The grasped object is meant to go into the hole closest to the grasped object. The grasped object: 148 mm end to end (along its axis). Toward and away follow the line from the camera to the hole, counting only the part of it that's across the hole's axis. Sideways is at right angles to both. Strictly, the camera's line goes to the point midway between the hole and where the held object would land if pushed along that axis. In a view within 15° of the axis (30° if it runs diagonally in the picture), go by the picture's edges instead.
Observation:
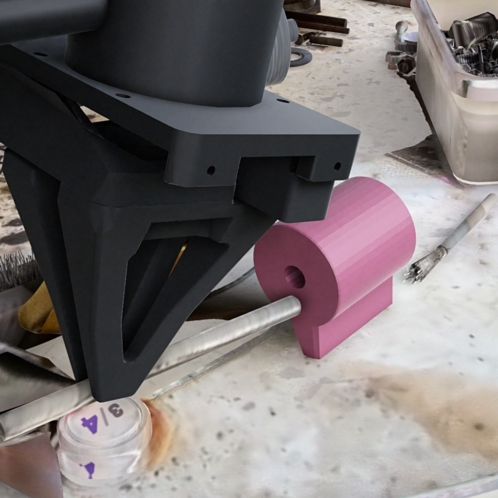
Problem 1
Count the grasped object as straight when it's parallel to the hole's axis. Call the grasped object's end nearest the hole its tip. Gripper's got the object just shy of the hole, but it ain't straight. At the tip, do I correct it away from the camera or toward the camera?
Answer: Away
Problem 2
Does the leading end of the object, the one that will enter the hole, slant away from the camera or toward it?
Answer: toward
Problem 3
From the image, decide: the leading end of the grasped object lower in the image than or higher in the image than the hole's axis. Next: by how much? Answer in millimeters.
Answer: 8.5 mm lower
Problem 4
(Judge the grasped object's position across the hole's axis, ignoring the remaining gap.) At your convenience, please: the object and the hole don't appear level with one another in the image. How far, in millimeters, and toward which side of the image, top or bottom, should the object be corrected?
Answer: Toward the top, 8.5 mm
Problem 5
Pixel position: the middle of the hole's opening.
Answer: (294, 277)
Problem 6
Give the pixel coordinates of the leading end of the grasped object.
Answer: (296, 304)
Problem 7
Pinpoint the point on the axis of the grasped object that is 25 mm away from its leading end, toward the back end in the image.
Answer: (242, 325)
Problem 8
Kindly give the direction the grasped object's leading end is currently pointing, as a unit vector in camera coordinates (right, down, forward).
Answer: [0.77, -0.27, 0.57]
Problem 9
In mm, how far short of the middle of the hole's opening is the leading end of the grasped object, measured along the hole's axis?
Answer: 3.5 mm
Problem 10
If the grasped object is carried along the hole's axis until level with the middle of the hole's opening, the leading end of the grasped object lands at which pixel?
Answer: (302, 300)
